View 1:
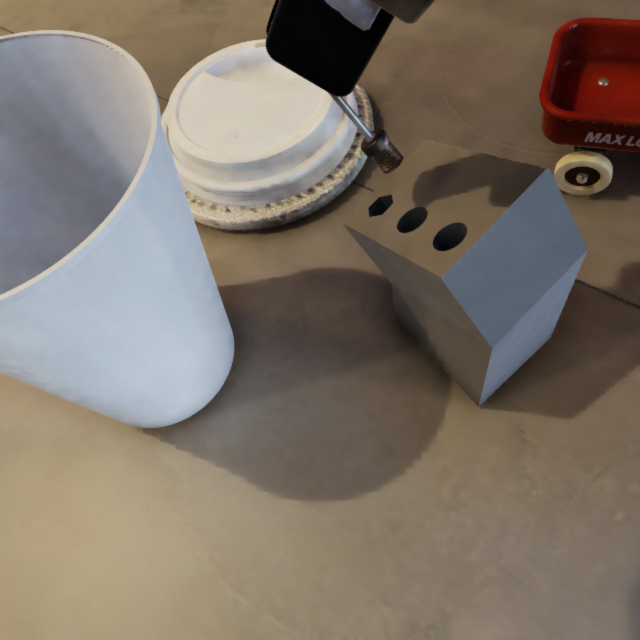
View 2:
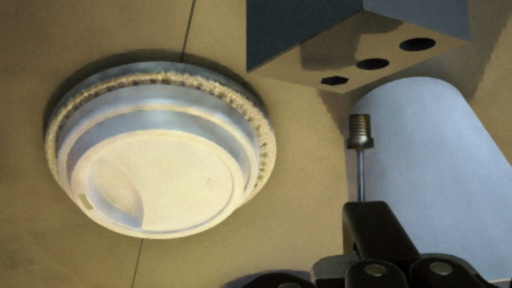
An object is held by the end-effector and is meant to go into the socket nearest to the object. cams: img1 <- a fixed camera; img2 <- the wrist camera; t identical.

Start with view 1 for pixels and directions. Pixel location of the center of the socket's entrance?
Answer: (412, 219)
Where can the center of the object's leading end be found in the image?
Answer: (392, 164)
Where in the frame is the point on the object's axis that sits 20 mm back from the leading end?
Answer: (345, 107)
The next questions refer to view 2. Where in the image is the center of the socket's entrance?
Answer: (372, 64)
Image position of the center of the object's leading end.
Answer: (359, 115)
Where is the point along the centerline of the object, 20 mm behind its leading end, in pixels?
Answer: (361, 186)
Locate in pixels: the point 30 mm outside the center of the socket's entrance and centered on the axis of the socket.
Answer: (377, 165)
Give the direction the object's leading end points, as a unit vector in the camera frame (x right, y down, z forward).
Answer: [0.00, -0.99, 0.13]
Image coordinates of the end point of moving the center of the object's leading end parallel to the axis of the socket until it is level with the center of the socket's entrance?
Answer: (357, 62)
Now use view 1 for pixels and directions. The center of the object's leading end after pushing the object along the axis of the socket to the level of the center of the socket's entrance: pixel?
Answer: (421, 206)
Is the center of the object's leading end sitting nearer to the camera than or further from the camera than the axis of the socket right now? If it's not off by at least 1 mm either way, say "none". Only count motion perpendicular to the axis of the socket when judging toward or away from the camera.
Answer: Further
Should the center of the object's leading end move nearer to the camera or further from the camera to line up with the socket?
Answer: Nearer
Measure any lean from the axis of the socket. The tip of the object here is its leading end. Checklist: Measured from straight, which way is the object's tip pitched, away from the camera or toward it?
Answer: The tip is pitched 4° toward the camera.
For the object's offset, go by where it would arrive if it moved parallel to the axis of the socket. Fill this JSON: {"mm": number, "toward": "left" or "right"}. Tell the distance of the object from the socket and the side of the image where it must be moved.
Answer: {"mm": 4.3, "toward": "left"}
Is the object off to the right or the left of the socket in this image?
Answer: The right
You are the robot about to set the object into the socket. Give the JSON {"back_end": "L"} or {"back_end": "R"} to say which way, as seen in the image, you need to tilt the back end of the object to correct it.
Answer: {"back_end": "R"}
